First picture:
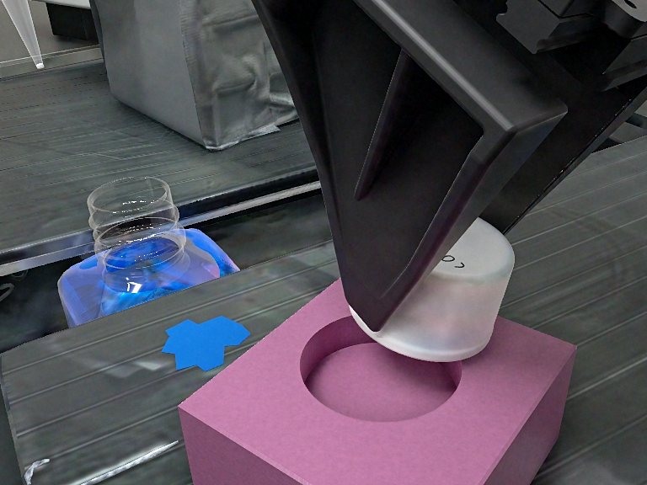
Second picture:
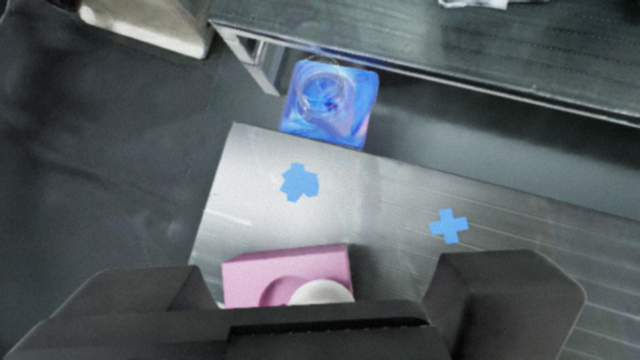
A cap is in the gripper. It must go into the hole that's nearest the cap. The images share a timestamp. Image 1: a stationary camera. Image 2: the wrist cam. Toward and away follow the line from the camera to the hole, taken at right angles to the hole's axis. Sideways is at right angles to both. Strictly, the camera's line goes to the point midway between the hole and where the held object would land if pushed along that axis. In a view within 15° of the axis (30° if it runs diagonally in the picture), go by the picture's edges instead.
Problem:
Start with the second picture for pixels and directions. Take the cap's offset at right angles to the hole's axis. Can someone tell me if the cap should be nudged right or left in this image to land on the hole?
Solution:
It should be nudged left.

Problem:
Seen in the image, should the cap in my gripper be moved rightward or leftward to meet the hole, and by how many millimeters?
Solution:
Leftward, 16.8 mm

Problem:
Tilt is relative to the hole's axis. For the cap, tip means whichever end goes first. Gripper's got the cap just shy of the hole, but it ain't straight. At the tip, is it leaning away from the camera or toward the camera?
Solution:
Toward

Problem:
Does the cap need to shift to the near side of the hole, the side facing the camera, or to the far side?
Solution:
far

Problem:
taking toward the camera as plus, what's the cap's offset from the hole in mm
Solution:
+8.6 mm

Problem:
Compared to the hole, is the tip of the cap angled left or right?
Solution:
Left.

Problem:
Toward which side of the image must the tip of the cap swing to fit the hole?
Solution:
Right

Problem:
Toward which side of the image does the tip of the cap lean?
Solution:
Left
